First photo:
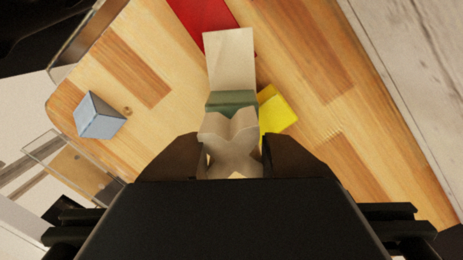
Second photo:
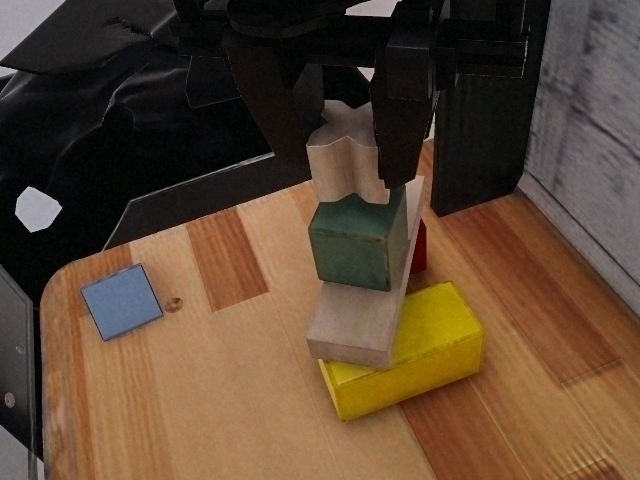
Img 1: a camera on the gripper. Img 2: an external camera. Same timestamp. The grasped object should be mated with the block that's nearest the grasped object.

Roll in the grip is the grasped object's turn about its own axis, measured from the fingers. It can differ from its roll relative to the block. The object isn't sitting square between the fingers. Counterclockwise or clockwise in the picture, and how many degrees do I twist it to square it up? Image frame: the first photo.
Clockwise, 7°

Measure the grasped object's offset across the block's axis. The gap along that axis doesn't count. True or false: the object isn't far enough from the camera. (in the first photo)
True

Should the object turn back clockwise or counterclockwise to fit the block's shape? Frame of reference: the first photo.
clockwise

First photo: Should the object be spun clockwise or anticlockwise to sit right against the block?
clockwise
